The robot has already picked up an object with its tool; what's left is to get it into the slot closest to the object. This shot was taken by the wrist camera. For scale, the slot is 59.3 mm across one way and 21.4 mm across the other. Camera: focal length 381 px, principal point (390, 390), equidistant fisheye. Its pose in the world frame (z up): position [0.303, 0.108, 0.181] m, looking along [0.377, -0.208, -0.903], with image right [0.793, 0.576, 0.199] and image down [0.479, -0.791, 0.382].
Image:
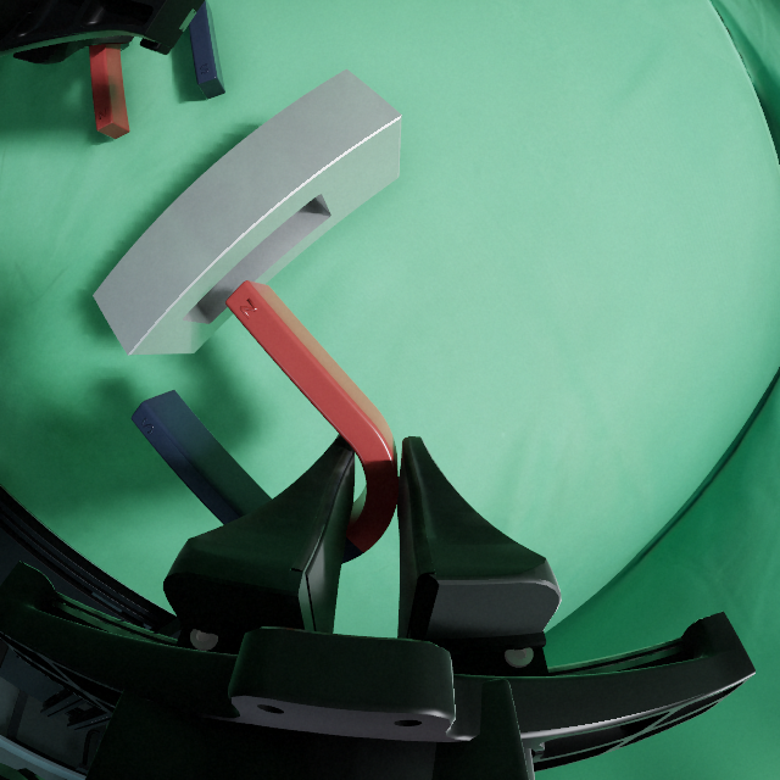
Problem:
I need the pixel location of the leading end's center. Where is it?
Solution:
(194, 350)
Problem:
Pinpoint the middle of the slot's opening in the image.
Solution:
(258, 262)
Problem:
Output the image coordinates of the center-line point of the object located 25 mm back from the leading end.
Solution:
(245, 410)
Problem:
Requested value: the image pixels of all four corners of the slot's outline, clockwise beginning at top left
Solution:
(180, 320), (321, 192), (331, 215), (210, 324)
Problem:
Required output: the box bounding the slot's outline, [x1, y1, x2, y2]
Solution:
[180, 192, 331, 324]
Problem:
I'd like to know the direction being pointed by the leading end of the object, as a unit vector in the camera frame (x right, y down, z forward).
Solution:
[-0.66, -0.74, -0.14]
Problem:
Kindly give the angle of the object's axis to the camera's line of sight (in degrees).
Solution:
74
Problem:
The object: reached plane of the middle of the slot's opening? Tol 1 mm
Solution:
No
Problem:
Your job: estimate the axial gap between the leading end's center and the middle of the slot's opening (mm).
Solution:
11.7
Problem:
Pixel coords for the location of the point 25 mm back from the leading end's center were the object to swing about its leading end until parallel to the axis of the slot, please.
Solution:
(242, 413)
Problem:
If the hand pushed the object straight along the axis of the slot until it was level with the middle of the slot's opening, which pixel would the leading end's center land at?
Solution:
(174, 322)
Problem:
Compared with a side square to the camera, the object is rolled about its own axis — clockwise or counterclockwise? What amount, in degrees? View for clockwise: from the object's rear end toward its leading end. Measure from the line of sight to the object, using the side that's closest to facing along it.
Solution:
26° counterclockwise
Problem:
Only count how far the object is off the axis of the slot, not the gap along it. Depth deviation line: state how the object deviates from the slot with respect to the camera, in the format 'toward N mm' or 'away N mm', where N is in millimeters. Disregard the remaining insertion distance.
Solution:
toward 4.7 mm
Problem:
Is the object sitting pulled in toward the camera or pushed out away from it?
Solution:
Pulled in toward the camera, 4.7 mm.
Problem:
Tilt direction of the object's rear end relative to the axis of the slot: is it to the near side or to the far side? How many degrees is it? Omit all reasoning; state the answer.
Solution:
3° to the far side
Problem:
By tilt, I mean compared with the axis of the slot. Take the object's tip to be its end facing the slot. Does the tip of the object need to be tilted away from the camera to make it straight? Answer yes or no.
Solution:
yes
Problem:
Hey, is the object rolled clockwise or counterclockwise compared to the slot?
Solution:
Counterclockwise
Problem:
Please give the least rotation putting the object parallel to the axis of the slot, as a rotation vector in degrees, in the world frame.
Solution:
[-1, -4, -1]
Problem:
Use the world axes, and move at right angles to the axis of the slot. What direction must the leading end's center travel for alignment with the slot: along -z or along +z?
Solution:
-z
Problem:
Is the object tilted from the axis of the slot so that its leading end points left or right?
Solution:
Left
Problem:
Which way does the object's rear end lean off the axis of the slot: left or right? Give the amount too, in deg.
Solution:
2° right
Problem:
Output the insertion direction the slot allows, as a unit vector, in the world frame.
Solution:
[-0.90, 0.25, -0.35]
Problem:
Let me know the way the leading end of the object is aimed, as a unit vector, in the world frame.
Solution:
[-0.93, 0.24, -0.29]
